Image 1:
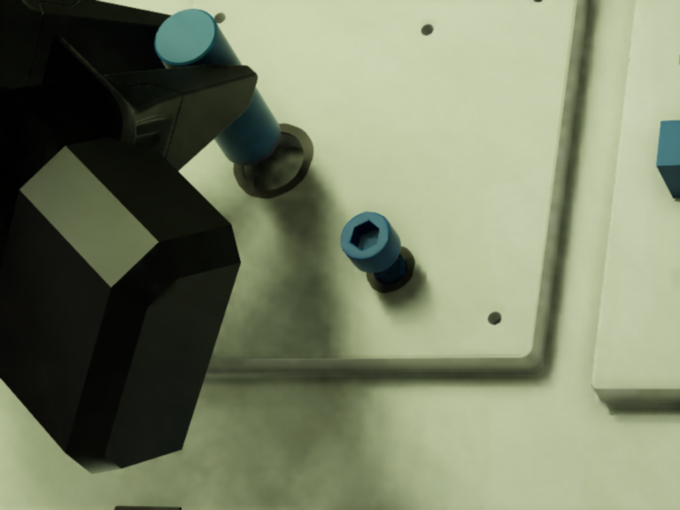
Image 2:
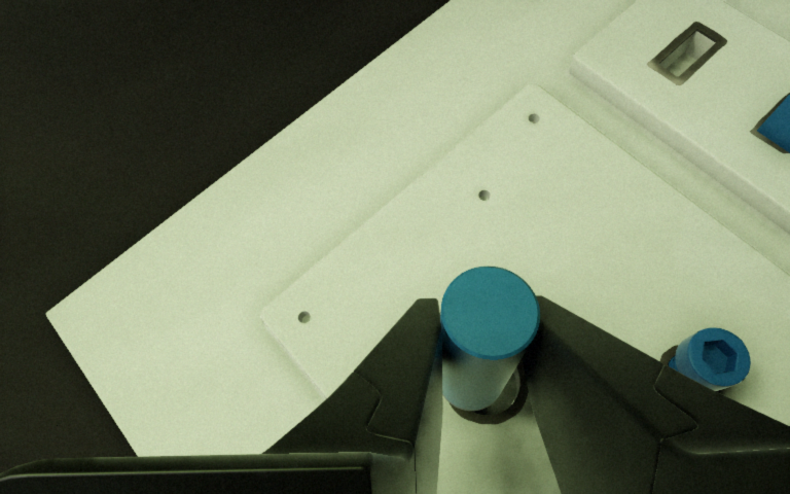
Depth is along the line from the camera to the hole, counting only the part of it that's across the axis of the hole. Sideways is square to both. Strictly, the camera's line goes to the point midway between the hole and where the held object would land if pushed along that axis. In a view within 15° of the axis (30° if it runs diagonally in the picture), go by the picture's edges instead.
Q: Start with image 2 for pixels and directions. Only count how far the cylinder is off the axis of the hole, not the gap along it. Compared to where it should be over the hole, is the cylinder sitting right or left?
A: left

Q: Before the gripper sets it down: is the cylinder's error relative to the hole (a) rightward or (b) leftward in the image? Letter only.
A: b

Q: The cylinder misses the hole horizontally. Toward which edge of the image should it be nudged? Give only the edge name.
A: right

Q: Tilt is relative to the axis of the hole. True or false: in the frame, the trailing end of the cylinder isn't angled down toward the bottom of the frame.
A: True

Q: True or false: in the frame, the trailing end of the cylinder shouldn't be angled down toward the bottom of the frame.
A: False

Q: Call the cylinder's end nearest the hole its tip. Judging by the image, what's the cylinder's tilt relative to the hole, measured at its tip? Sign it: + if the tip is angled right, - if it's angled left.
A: -2°

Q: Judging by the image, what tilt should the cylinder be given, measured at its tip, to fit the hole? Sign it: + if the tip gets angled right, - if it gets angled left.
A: 2°

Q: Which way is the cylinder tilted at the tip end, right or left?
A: Left
